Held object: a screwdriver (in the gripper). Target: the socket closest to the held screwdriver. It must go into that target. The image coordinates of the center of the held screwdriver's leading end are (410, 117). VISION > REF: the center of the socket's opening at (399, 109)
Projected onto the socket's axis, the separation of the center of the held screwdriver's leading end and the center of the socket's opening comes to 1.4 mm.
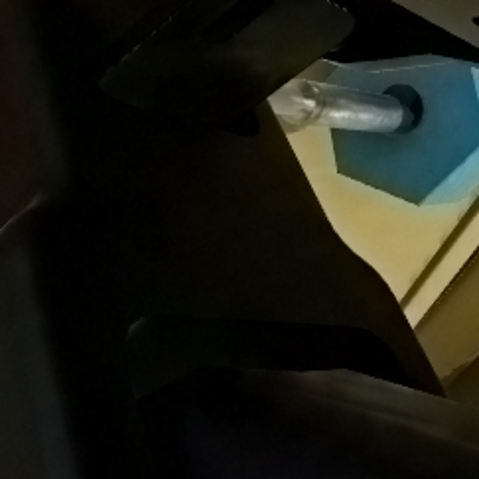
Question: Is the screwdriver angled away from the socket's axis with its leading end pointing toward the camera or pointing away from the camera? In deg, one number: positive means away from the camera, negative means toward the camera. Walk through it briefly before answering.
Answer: If it were straight, the screwdriver would be seen about 24° from end-on
It's seen about 24° from end-on
Its back end leans 24 - 24 = 0°
So: 0

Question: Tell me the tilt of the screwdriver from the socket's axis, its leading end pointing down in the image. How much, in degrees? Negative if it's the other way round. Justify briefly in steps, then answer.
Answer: Leading end at (410, 117)
50 mm back along its center line: (319, 104)
If it were straight, that would be at (316, 105)
The difference has a component of 1.7 px up in the image
At about 4.62 px/mm, that's 1.7 / 4.62 = 0.4 mm
Its back end leans asin(0.4 / 50) = 0° that way
So: 0

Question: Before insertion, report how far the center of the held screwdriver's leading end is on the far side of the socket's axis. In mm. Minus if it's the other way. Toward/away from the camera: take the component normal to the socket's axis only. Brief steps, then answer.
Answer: Leading end at (410, 117), socket at (399, 109)
Gap along the axis ≈ 1.4 mm
Pushed straight in, it lands at (412, 117)
Its miss has a component of 13.8 px toward the camera
Scale that way ≈ 3.38 px/mm
Offset = 13.8 / 3.38 = 4.1 mm
So: -4.1
